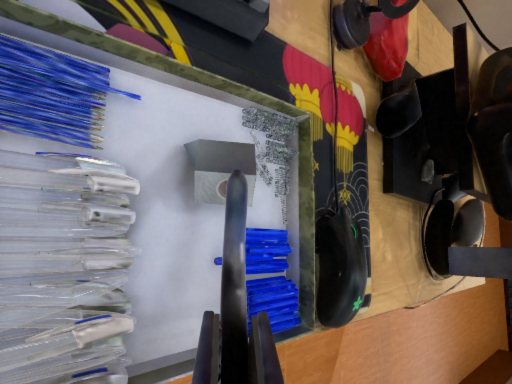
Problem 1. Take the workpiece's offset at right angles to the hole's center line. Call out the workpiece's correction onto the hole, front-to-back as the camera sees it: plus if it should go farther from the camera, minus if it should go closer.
+21.3 mm
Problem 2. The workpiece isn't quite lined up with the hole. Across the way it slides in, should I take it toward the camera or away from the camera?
away
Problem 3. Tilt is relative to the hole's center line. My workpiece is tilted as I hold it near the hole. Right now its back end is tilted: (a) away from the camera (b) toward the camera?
a
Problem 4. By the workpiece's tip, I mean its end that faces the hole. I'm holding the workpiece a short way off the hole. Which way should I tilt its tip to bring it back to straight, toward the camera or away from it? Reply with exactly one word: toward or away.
away
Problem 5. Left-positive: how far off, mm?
-4.6 mm
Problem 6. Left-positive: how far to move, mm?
4.6 mm
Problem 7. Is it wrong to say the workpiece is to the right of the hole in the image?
No
